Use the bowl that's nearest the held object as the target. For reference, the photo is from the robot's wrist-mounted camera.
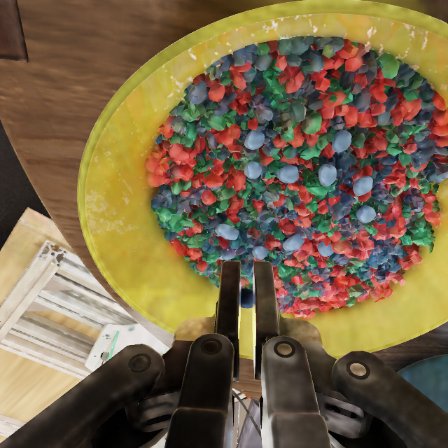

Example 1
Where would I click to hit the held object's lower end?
(246, 293)
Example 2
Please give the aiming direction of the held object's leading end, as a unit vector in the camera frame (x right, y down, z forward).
[0.06, -0.66, 0.75]
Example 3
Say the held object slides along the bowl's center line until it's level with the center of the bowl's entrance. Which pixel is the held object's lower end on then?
(247, 261)
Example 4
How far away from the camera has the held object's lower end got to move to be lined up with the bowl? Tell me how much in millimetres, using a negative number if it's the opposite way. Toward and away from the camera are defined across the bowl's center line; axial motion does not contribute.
-7.7
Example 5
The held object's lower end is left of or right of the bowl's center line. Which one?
left
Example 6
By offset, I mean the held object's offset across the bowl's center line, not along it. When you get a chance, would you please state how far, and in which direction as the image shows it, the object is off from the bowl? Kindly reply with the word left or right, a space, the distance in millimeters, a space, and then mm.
left 20.4 mm
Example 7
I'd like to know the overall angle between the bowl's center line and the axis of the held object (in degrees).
1
